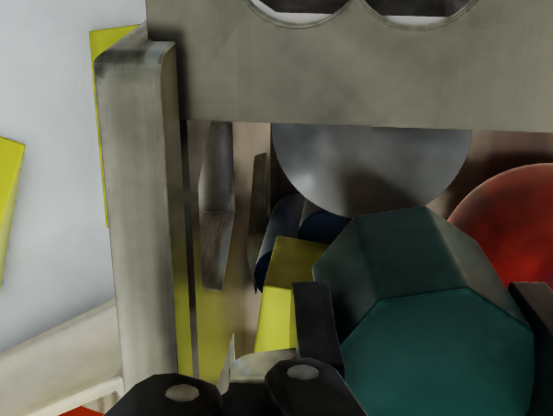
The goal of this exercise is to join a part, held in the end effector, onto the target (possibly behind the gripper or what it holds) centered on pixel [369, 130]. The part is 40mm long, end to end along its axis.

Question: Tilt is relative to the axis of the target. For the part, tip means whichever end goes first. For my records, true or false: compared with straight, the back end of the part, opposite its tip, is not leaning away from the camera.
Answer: True
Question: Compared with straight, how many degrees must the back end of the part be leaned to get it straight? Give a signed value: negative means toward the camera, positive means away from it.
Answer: +2°
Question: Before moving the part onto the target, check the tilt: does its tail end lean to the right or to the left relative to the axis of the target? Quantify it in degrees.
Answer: 8° right
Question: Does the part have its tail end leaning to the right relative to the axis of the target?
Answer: yes
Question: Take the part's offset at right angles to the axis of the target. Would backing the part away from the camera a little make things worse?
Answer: Yes
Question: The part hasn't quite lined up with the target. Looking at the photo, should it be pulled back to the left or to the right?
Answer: It should be pulled back to the left.
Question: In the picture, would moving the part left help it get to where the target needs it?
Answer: Yes
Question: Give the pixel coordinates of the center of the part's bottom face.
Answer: (397, 284)
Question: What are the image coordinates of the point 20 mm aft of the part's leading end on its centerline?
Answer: (412, 327)
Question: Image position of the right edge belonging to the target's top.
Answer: (473, 128)
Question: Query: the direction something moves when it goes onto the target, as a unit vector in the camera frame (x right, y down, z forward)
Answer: [0.17, -0.40, 0.90]
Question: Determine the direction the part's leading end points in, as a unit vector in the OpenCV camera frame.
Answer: [0.03, -0.36, 0.93]
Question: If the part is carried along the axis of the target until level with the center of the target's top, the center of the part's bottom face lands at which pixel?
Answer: (396, 226)
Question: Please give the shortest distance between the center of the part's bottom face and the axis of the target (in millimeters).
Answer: 28.0
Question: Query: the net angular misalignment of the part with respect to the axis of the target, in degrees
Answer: 8
